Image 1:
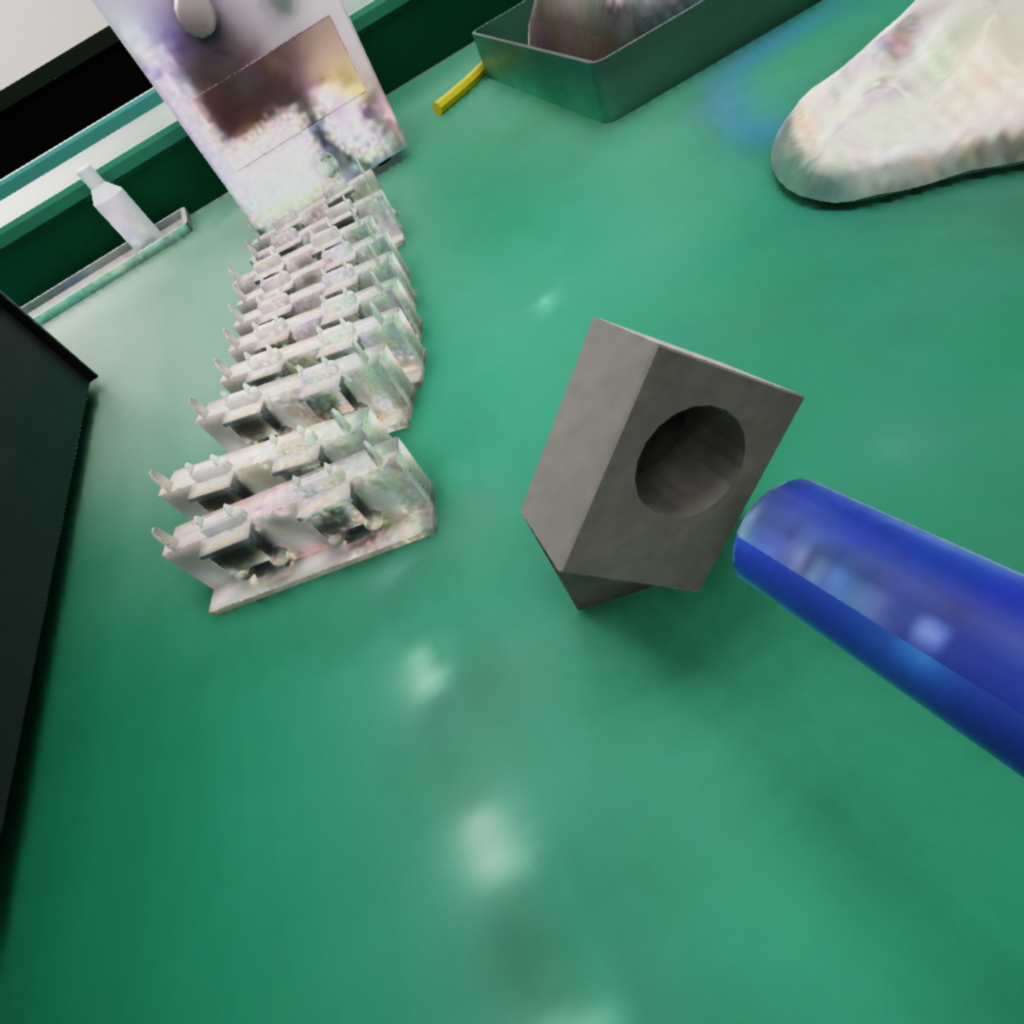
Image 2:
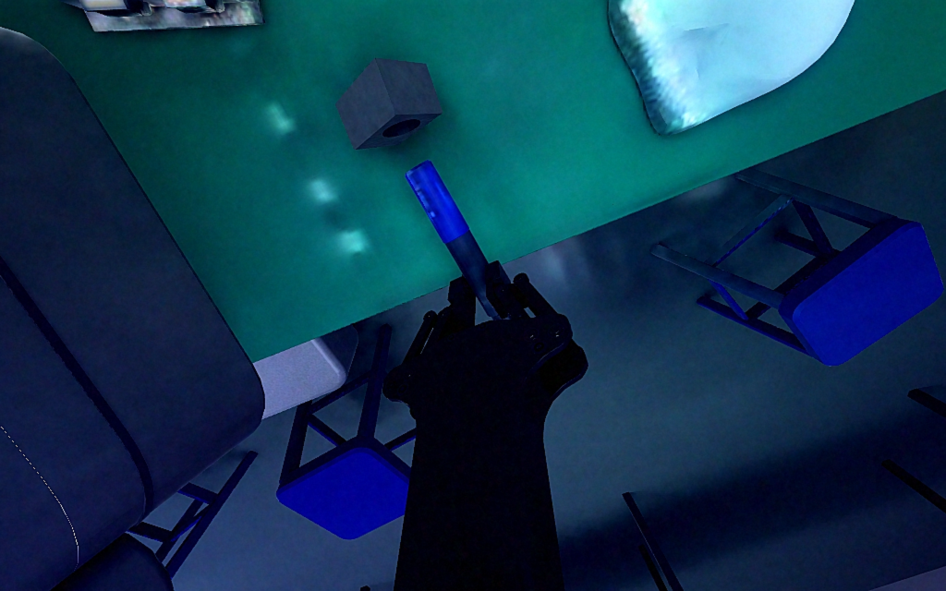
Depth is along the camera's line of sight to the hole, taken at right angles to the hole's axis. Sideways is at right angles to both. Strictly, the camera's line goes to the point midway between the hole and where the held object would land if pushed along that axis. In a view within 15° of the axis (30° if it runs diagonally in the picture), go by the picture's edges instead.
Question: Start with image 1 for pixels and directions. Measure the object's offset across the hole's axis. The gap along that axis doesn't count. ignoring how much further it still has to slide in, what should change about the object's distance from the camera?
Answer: make it closer
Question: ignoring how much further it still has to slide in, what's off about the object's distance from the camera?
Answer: it's too far
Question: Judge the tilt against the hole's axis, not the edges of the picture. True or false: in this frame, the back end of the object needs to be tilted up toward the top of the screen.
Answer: False
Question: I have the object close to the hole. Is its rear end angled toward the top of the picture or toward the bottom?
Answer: Top
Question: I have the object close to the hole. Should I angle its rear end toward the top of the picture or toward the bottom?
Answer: Bottom
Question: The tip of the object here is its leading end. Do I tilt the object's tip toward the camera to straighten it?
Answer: No.
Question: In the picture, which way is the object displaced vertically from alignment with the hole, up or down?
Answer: Down
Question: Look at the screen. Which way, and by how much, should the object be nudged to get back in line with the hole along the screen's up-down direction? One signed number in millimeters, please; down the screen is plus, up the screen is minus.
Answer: -0.7 mm
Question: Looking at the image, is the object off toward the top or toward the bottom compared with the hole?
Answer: It's off toward the bottom of the image.
